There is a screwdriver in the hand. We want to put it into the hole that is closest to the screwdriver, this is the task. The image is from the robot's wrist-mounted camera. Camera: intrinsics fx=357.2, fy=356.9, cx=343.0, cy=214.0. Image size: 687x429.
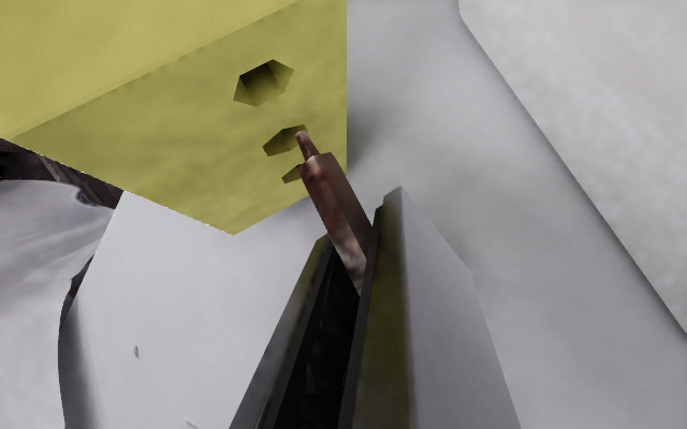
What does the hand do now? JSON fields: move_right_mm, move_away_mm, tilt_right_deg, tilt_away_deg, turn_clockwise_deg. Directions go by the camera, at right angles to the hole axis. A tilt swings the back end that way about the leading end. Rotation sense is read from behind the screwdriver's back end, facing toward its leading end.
{"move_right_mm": -3.0, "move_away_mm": 3.9, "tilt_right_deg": 2, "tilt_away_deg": 5, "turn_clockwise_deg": 0}
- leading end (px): (300, 134)
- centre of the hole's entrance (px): (287, 140)
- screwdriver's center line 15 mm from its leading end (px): (334, 200)
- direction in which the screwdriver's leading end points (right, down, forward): [-0.44, -0.86, 0.25]
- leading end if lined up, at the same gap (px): (291, 148)
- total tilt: 5°
